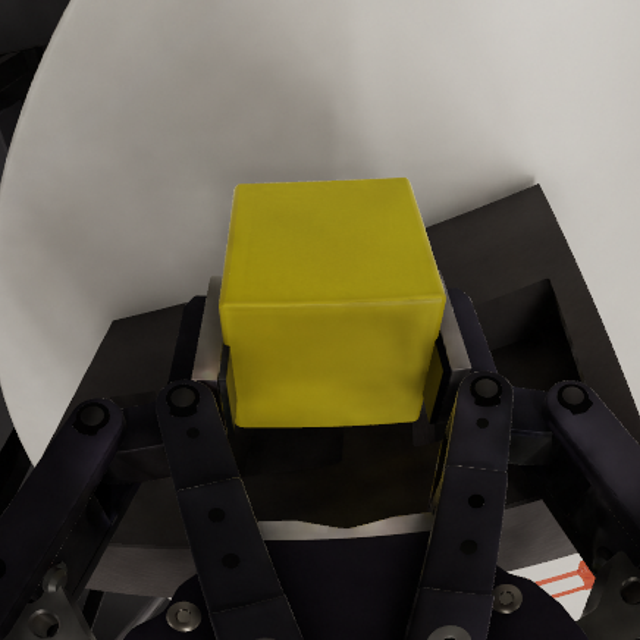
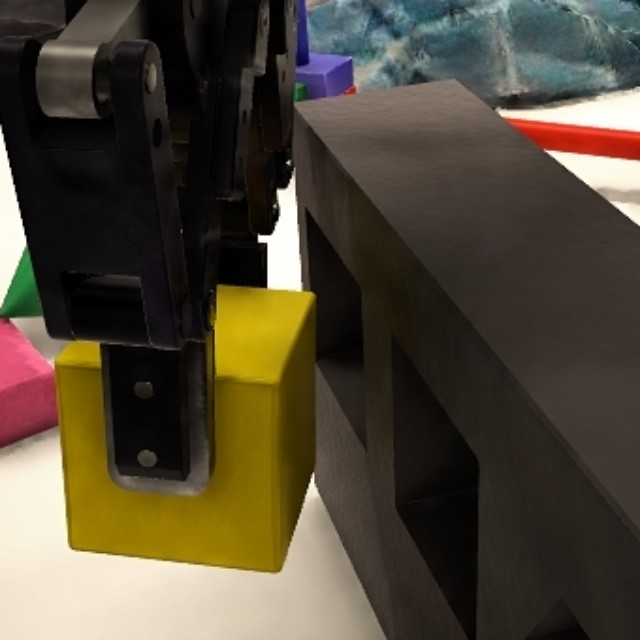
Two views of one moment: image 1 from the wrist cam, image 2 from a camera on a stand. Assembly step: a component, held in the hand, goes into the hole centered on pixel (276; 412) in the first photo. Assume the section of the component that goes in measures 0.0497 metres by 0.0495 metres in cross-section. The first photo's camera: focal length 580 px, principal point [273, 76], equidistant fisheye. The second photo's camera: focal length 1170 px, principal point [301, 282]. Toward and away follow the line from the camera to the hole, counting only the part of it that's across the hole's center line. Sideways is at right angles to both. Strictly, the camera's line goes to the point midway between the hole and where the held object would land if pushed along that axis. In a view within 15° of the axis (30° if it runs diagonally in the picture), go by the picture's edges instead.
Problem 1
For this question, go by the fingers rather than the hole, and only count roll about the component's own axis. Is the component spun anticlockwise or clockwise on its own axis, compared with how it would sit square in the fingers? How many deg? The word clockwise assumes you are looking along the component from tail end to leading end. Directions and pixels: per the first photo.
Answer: 0 degrees
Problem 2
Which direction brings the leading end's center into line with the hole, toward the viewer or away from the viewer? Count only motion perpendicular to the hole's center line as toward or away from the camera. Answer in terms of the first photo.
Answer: Away
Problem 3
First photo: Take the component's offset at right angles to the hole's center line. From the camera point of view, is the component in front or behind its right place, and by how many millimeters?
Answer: In front, 16.9 mm
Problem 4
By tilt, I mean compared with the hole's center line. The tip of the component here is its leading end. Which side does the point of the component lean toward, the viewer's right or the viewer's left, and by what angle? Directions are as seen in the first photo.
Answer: The viewer's left, 20°
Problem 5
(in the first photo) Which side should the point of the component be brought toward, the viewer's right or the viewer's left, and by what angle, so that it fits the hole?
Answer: The viewer's right, 20°
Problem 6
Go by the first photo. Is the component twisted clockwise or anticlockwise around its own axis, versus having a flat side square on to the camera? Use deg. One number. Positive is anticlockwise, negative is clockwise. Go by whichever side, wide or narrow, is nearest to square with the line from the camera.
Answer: 4
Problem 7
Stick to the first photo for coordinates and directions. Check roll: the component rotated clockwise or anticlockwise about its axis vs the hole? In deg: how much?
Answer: 6 degrees anticlockwise
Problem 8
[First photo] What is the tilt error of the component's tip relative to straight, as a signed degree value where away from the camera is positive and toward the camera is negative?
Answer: +17°
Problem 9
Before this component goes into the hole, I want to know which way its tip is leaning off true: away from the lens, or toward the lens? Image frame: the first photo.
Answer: Away from the lens
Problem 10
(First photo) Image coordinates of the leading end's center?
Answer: [324, 361]
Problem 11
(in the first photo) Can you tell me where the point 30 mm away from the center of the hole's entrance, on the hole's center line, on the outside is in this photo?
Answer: [232, 358]
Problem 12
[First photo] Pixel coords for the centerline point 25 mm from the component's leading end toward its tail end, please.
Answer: [325, 304]
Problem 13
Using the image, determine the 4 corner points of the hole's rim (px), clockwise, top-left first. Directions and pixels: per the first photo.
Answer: [227, 372], [350, 343], [341, 462], [196, 481]
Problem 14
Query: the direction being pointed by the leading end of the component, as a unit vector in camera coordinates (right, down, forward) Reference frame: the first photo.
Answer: [0.04, 0.92, 0.39]
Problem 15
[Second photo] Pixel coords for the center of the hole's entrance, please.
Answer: [431, 487]
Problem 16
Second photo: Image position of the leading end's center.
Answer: [301, 428]
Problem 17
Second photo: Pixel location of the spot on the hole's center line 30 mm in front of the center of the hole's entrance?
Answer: [299, 517]
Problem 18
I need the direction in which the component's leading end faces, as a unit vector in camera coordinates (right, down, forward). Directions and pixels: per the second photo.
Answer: [0.98, 0.08, -0.16]
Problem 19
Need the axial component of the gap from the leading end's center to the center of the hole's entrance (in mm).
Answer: 21.8
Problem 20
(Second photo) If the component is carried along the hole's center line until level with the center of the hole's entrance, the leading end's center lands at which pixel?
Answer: [389, 410]
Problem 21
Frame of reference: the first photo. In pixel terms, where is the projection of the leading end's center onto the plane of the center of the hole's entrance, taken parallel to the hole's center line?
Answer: [352, 402]
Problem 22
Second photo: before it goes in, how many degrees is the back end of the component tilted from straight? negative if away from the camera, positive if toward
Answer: -19°
